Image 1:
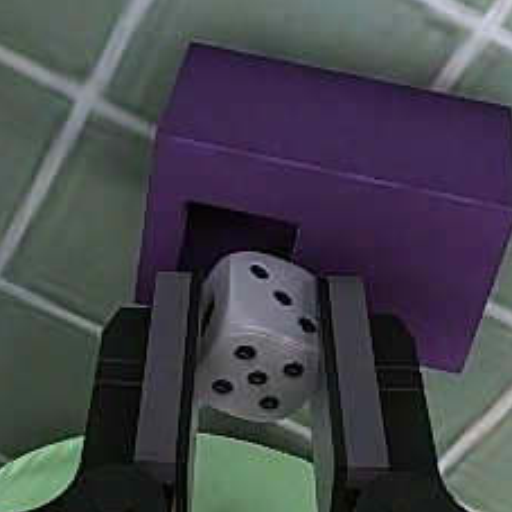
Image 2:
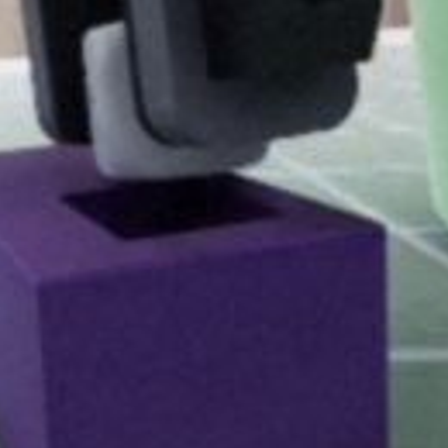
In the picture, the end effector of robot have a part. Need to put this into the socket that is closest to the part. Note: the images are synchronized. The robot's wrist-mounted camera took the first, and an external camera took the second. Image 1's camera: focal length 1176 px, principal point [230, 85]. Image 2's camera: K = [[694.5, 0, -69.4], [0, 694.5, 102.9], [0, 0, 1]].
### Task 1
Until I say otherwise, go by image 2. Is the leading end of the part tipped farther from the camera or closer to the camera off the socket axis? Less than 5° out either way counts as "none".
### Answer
Closer
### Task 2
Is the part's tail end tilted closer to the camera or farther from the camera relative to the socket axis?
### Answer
Farther
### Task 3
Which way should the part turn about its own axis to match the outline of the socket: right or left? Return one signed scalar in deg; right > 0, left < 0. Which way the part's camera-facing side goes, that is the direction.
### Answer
17
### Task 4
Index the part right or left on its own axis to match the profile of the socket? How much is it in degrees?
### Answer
17° right
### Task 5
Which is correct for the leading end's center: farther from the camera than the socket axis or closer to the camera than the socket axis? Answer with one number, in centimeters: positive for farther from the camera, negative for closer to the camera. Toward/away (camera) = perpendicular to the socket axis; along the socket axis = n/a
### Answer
0.63
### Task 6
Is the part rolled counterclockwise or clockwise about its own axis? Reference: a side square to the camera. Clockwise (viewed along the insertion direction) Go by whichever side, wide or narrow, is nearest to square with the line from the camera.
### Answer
Counterclockwise
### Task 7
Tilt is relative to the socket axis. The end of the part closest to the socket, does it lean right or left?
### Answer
It leans right.
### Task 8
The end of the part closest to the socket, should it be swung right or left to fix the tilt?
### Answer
It should be swung left.
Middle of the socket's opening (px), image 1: [233, 256]
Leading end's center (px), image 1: [256, 295]
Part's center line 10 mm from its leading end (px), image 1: [257, 341]
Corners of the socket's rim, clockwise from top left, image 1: [183, 199], [301, 224], [281, 311], [169, 287]
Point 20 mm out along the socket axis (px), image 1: [212, 348]
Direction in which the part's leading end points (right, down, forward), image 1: [0.01, -0.54, 0.84]
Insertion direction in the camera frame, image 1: [0.15, -0.52, 0.84]
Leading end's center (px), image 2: [177, 169]
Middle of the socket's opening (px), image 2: [162, 204]
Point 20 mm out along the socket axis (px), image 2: [154, 22]
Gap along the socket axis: 0.24 cm
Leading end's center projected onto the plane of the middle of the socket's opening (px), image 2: [178, 189]
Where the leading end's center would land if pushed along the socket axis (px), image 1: [258, 284]
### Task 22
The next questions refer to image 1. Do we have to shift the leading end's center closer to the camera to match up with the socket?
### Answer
Yes
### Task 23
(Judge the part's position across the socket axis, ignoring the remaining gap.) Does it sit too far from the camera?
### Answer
Yes.
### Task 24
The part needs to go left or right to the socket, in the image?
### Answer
Left
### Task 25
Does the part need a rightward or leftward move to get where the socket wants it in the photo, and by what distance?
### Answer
Leftward, 4.7 mm
